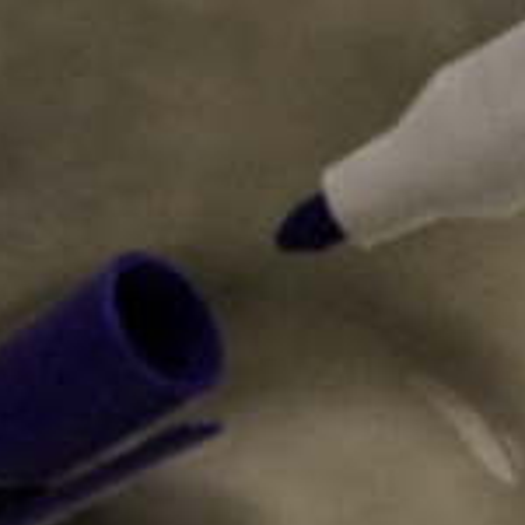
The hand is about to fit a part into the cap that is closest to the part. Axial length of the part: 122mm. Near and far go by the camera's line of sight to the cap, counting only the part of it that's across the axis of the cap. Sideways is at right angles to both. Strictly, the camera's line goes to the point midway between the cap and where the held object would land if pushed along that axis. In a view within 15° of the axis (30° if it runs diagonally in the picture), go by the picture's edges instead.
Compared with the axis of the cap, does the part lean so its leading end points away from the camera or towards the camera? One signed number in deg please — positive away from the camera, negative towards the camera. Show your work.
Leading end at (277, 244)
20 mm back along its center line: (480, 140)
If it were straight, that would be at (467, 119)
The difference has a component of 0.9 px away from the camera
At about 3.53 px/mm, that's 0.9 / 3.53 = 0.3 mm
Its rear end leans asin(0.3 / 20) = 1° that way, so its leading end points towards the camera
Answer: -1
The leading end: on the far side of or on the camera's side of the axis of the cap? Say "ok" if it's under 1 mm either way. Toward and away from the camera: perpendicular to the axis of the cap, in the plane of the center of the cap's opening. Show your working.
Leading end at (277, 244), cap at (167, 321)
Gap along the axis ≈ 16.9 mm
Pushed straight in, it lands at (143, 331)
Its miss has a component of 25.2 px towards the camera
Scale that way ≈ 6.38 px/mm
Offset = 25.2 / 6.38 = 3.9 mm
Answer: camera's side
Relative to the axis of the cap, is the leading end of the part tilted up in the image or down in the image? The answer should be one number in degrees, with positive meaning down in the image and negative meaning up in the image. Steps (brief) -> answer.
Leading end at (277, 244)
20 mm back along its center line: (480, 140)
If it were straight, that would be at (467, 119)
The difference has a component of 24.6 px down in the image
At about 12.92 px/mm, that's 24.6 / 12.92 = 1.9 mm
Its rear end leans asin(1.9 / 20) = 5° that way, so its leading end points up in the image
Answer: -5
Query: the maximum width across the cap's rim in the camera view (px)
136 px
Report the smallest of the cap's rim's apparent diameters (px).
81 px
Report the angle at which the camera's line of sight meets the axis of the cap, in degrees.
54°
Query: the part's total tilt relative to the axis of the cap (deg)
6°
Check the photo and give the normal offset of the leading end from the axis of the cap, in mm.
4.0 mm
